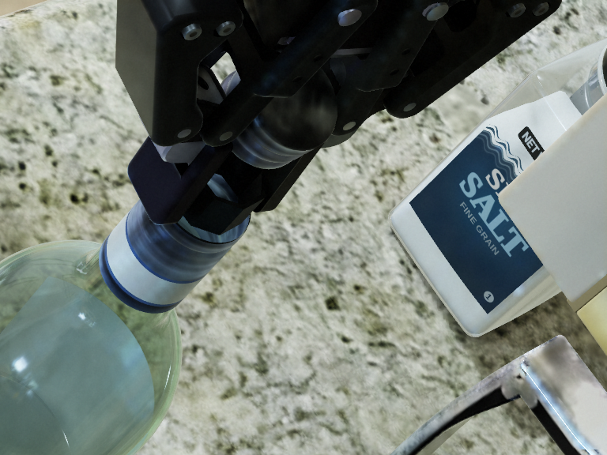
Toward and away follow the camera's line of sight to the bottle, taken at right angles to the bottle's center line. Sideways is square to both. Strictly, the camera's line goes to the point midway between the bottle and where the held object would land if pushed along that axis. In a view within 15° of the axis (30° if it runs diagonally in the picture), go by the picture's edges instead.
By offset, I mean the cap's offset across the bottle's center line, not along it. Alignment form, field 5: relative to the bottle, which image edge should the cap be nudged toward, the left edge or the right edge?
Right edge
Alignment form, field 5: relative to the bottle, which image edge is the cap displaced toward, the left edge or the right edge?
Left edge
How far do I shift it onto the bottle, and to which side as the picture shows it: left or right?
4 mm to the right
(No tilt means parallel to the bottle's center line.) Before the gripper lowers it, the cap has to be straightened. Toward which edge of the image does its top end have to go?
Left
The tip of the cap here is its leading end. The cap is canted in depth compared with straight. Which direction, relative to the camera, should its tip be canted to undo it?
Toward the camera
